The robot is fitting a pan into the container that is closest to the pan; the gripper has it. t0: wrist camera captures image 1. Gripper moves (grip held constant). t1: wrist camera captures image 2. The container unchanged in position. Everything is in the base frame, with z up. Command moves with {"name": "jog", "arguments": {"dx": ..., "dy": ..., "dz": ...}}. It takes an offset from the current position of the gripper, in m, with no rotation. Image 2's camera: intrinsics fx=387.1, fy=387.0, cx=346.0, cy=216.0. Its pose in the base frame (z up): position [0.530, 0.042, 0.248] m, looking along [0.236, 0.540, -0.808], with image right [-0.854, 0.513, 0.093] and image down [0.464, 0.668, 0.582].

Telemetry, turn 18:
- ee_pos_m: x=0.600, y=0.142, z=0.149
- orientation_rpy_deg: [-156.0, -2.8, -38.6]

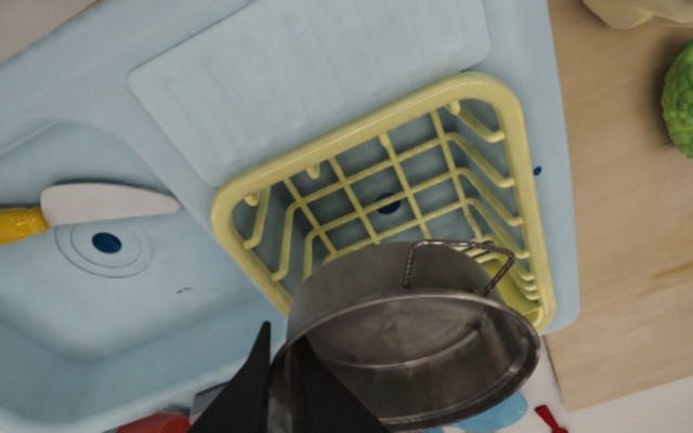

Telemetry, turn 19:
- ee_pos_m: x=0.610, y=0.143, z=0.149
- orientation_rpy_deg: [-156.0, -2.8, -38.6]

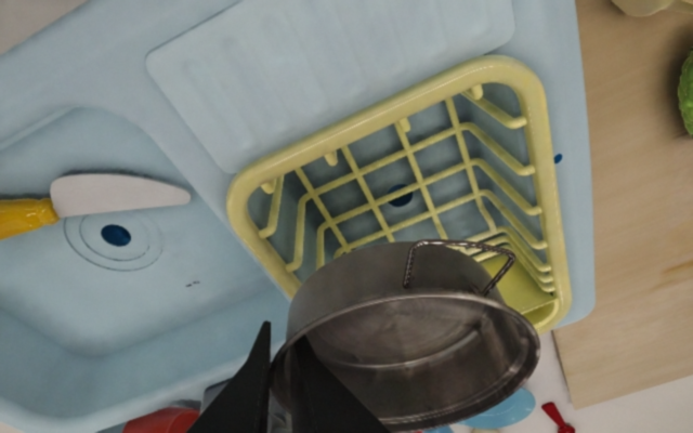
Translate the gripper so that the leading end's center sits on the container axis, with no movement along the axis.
{"name": "jog", "arguments": {"dx": -0.017, "dy": 0.021, "dz": 0.000}}
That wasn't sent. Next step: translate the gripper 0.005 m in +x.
{"name": "jog", "arguments": {"dx": 0.005, "dy": 0.000, "dz": 0.000}}
